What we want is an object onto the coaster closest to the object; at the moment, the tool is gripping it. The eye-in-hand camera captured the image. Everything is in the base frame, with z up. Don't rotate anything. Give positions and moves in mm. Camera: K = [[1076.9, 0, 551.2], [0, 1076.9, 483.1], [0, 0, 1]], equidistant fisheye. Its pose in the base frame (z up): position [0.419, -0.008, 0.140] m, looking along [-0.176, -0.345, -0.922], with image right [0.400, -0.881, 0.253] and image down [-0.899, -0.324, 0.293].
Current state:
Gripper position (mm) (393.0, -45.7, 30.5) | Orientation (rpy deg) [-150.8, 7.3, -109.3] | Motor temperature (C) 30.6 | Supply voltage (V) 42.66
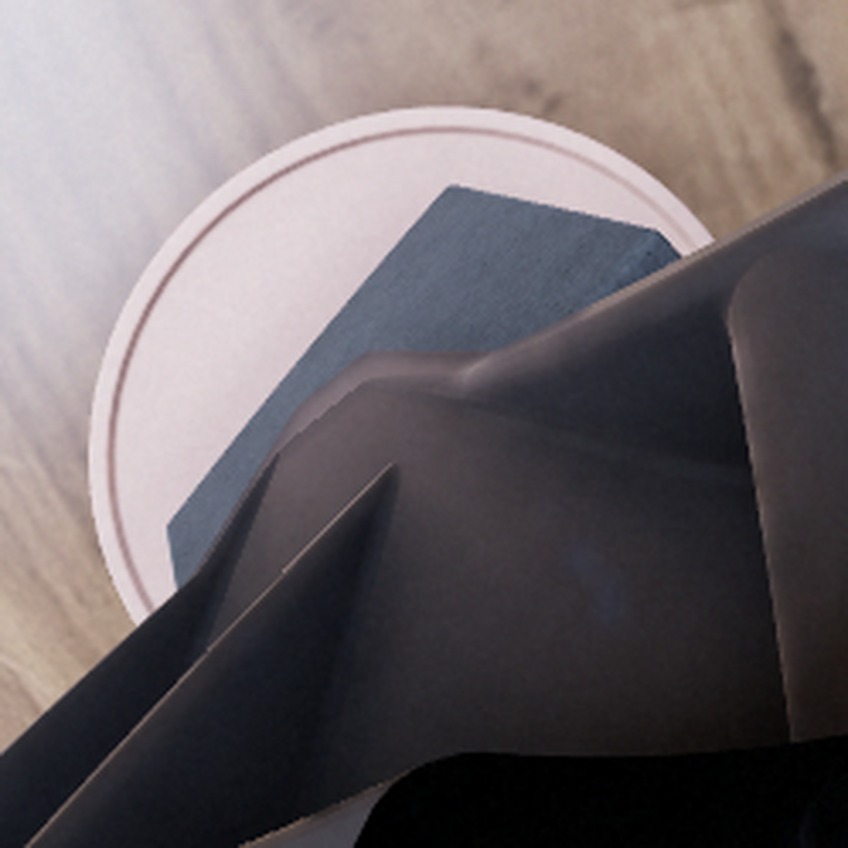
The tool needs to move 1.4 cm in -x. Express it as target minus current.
(-14.0, 0.0, 0.0)
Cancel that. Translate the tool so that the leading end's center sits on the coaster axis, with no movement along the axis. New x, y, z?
(392.2, -46.1, 30.5)
